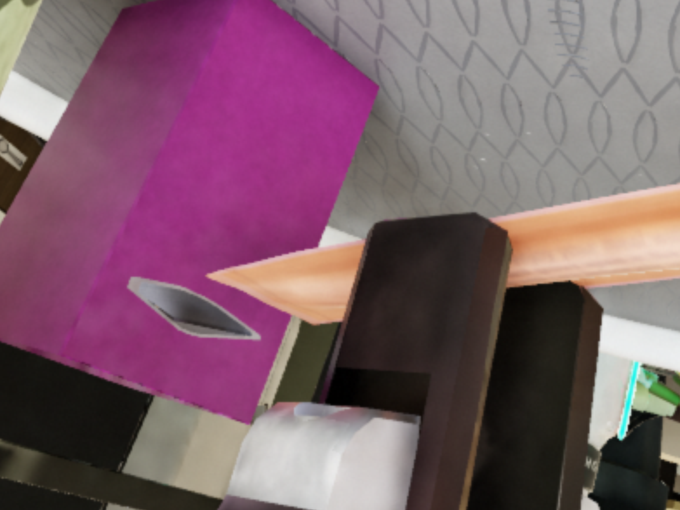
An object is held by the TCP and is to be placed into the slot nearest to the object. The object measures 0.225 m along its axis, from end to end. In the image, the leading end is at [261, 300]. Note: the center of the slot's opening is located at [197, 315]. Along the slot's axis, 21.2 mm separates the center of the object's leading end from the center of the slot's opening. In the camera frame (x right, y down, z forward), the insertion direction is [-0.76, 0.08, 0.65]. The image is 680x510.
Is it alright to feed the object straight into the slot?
Not yet. Tilt the object's rear end 11° down in the image and 2° towards the camera, pivoting on its leading end. Move the object 5 mm down in the image and 2 mm away from the camera. Then push it straight in.
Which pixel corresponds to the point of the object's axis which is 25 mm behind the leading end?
[366, 284]
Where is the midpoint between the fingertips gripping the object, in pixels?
[494, 258]
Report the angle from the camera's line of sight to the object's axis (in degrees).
41°
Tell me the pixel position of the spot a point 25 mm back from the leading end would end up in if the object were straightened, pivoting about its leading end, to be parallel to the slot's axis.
[358, 315]
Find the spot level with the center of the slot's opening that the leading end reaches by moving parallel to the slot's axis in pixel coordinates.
[194, 289]
